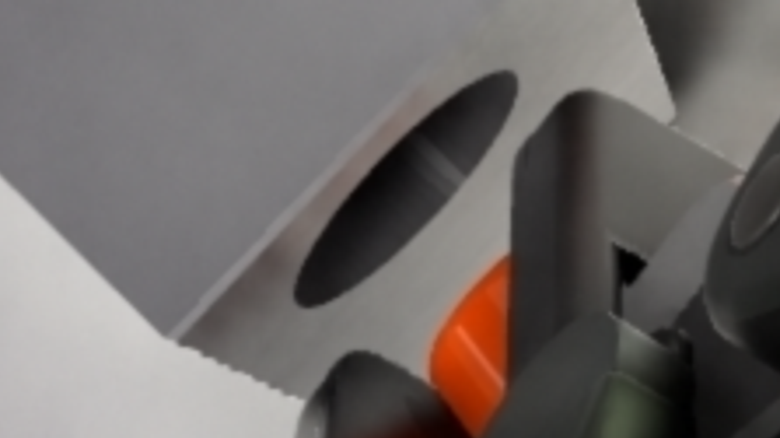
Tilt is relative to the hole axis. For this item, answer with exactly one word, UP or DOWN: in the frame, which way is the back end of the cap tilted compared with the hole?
DOWN
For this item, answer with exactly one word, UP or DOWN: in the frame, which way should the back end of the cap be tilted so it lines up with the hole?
UP
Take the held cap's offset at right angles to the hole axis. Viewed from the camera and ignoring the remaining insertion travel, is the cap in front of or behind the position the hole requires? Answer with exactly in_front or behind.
behind
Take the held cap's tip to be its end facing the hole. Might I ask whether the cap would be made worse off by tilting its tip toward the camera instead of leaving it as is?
No
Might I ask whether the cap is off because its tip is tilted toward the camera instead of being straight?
No
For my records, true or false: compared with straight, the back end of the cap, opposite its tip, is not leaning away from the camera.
True
